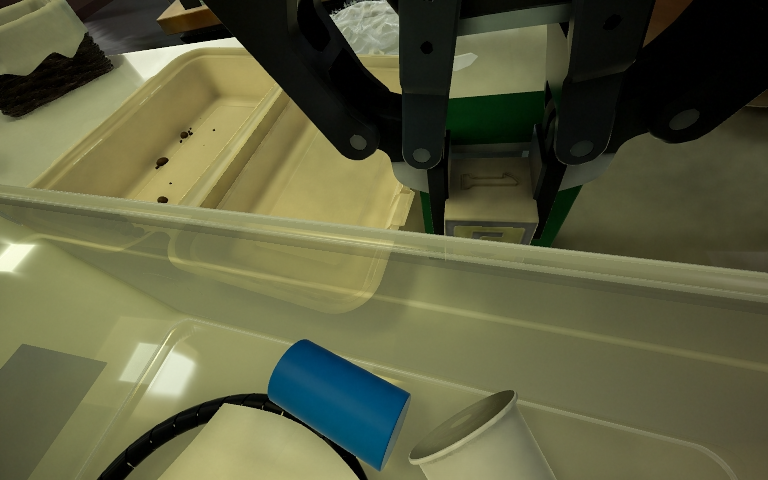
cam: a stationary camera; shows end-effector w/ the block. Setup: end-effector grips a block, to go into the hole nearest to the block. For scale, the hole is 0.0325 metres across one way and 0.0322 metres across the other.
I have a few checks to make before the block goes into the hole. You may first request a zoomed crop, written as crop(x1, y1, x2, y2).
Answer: crop(410, 90, 560, 240)
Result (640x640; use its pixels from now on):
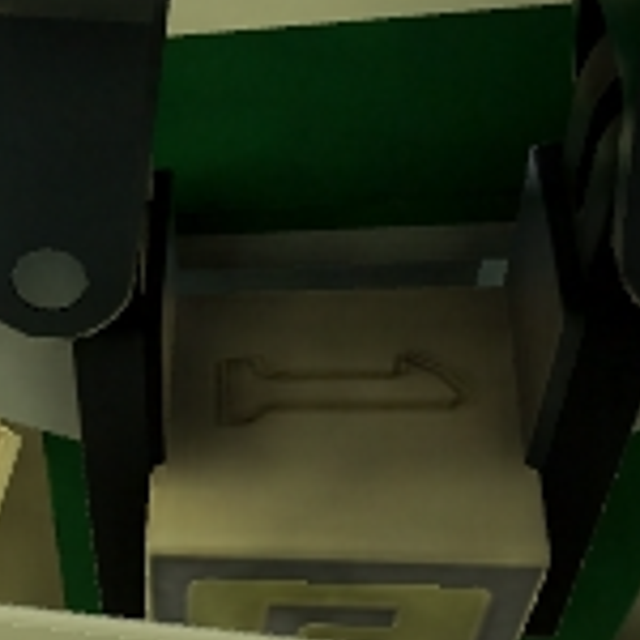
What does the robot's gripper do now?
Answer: Shift the block 1.8 mm away from the camera. Then push it straight in.
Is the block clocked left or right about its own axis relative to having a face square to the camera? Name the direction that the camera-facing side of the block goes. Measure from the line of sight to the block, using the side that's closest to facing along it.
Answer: Right
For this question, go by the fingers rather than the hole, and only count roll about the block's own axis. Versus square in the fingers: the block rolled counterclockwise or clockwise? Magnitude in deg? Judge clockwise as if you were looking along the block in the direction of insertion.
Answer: 1° clockwise
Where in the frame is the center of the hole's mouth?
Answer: (321, 392)
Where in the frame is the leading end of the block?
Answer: (319, 403)
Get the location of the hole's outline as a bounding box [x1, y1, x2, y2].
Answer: [155, 257, 534, 497]
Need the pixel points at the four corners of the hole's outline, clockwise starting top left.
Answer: (155, 271), (534, 257), (465, 497), (160, 494)
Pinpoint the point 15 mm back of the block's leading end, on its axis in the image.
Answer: (320, 523)
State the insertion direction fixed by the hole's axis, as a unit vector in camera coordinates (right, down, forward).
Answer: [0.17, -0.84, 0.52]
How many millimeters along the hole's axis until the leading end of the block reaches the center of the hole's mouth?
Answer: 3.1 mm
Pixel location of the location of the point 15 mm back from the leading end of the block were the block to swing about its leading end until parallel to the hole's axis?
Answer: (321, 524)
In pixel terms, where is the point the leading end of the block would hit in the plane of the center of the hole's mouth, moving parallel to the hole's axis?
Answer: (319, 380)
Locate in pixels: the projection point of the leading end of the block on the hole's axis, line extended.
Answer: (322, 415)
